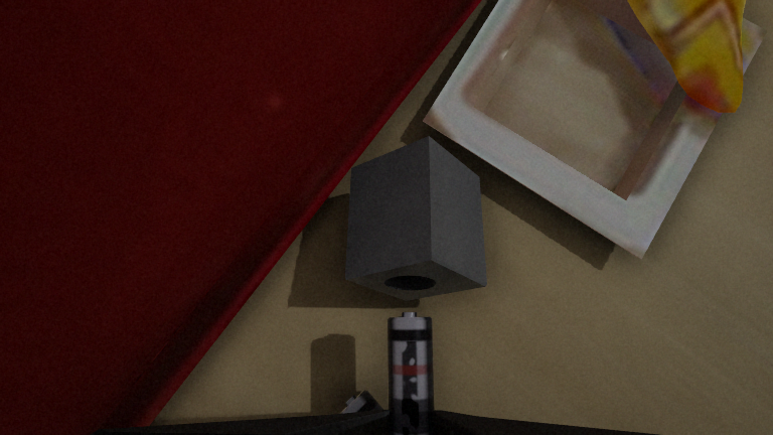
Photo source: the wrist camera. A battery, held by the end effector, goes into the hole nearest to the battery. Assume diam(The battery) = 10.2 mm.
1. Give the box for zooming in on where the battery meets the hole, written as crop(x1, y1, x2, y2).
crop(200, 145, 490, 435)
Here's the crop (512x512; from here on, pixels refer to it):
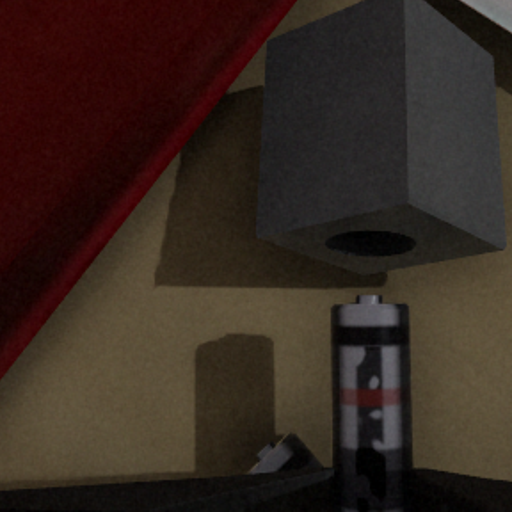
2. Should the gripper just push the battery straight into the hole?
No. Tilt the battery's rear end 15 deg nearer to the camera, pivoting on its leading end. Move the battery 3.4 mm further from the camera. Then push it straight in.
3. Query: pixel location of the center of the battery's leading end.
(369,295)
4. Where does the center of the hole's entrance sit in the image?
(370,244)
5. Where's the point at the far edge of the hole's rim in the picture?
(370,256)
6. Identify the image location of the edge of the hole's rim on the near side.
(370,230)
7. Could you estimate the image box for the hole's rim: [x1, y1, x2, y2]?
[325, 230, 415, 256]
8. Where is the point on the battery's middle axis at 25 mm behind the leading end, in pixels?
(373,499)
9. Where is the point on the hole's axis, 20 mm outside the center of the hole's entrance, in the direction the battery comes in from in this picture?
(370,396)
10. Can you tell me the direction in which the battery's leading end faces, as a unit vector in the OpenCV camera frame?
[-0.01, -0.99, 0.16]
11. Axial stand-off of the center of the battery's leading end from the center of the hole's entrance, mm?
7.9 mm
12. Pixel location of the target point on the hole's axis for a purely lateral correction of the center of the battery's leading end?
(370,301)
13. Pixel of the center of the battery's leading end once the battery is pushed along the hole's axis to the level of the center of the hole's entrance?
(369,236)
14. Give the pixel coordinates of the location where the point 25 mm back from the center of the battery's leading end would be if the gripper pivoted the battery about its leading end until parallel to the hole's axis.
(369,507)
